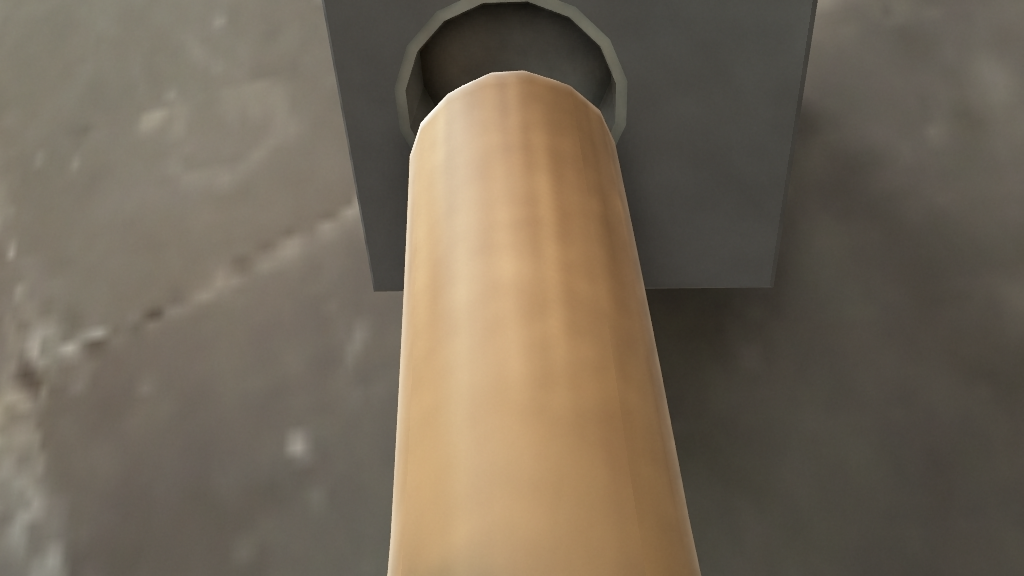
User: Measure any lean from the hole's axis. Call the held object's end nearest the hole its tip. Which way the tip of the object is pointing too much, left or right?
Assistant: It points too much to the left.
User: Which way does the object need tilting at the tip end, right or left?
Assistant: Right
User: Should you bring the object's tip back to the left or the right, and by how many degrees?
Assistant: The right, 7°
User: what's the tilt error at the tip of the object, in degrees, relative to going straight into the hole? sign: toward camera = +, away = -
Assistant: +4°
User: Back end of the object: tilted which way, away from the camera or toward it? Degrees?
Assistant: Away from the camera, 4°
